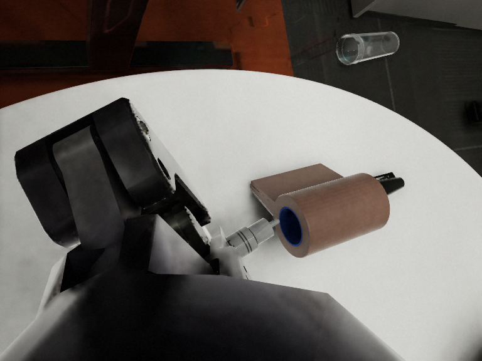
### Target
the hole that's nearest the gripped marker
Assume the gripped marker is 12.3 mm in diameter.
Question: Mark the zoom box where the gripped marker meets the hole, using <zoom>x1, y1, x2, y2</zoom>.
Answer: <zoom>210, 160, 310, 260</zoom>
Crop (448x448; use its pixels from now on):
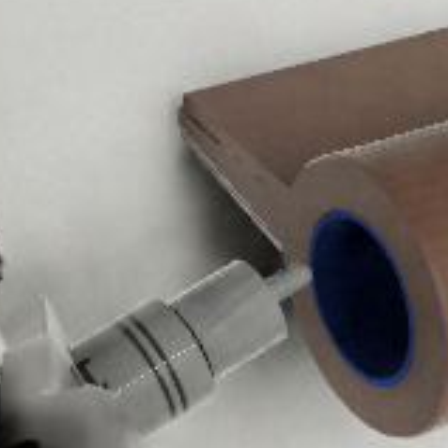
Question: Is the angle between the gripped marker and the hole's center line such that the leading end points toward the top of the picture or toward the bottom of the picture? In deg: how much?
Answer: up, 13.4 degrees
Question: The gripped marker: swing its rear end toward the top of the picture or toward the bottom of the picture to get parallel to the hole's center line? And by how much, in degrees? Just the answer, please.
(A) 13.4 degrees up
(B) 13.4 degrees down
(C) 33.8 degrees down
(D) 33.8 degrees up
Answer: A
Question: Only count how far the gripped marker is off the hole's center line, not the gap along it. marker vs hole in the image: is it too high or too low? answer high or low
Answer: high
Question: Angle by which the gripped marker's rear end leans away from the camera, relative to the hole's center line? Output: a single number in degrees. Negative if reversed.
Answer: 8.4
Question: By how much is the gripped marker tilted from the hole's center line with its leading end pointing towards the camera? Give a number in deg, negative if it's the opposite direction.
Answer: 8.4
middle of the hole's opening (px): (359, 298)
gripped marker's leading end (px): (310, 268)
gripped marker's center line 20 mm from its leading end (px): (155, 363)
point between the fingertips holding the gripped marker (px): (2, 435)
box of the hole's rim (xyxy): [313, 217, 408, 379]
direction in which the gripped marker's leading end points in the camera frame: [0.83, -0.47, 0.30]
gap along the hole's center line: 3.9 mm
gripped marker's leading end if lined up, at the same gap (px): (328, 308)
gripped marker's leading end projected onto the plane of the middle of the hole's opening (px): (340, 258)
